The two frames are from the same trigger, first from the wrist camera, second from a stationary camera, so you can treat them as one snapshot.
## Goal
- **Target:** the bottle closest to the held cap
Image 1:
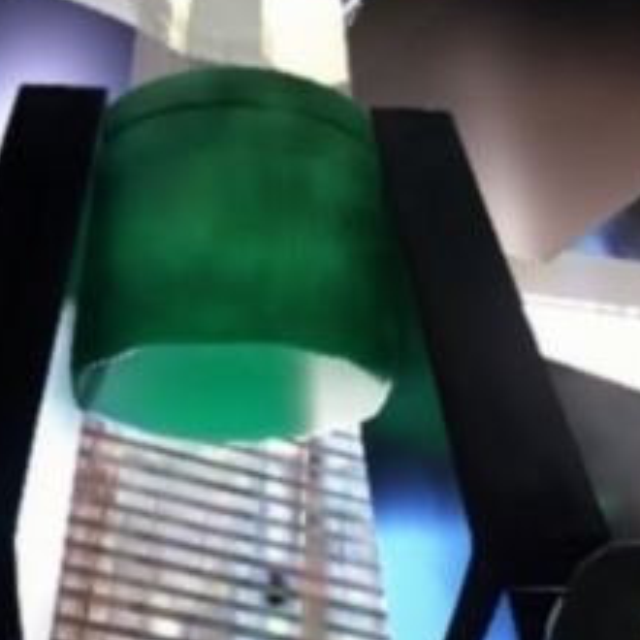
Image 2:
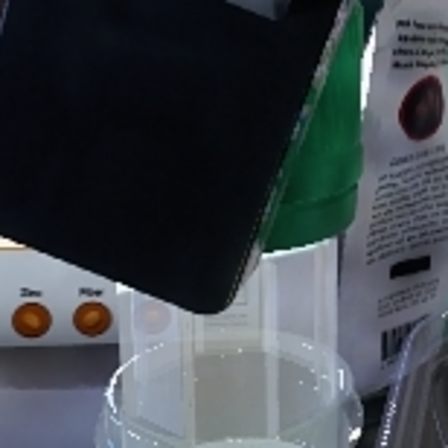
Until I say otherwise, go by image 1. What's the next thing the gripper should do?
It's lined up and straight, so push it straight on.
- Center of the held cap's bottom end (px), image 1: (235, 149)
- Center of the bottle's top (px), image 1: (243, 131)
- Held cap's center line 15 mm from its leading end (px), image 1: (231, 319)
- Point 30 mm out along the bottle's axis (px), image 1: (239, 526)
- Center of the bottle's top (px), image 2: (228, 228)
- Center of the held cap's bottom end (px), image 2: (222, 212)
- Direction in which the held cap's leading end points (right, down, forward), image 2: [-0.05, 0.97, 0.25]
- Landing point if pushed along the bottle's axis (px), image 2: (222, 226)
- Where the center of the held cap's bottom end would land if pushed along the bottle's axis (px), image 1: (235, 136)

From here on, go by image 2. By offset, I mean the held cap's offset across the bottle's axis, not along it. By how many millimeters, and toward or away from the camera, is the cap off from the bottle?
0.8 mm away from the camera.

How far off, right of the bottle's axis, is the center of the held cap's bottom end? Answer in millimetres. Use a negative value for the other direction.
-0.6
